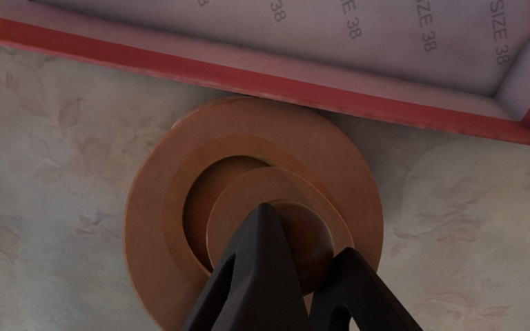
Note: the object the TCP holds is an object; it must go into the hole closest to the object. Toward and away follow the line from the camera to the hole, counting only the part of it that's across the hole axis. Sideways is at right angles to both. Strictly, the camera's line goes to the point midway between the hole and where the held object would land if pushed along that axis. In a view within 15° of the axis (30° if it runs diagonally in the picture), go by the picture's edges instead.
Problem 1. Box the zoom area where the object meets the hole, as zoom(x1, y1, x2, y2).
zoom(100, 31, 400, 331)
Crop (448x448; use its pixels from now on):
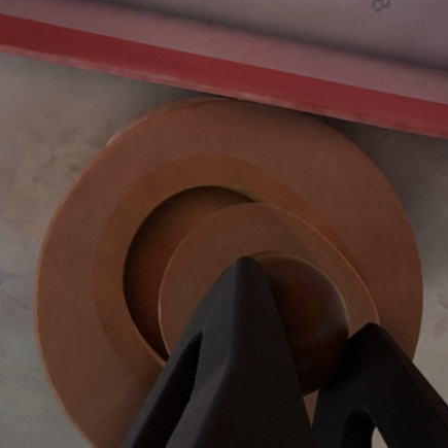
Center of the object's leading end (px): (277, 318)
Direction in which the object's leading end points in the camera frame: [-0.31, -0.01, 0.95]
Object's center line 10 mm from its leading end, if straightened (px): (293, 326)
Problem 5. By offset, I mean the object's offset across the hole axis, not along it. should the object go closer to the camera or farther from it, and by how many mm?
closer to the camera, 6.4 mm
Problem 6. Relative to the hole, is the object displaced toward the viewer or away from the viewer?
Away from the viewer
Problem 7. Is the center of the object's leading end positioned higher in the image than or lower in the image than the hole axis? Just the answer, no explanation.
Lower
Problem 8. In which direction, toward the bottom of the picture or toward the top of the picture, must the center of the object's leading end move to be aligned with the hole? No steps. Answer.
Up
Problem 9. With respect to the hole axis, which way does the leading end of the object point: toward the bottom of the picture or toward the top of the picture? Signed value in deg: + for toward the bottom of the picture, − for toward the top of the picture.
-1
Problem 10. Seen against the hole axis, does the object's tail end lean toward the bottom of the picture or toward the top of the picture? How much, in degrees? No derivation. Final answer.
1 deg down
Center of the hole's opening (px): (244, 295)
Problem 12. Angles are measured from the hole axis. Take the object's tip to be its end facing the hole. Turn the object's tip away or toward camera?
away
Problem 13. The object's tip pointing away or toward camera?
toward
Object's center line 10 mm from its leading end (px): (298, 330)
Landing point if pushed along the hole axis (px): (267, 313)
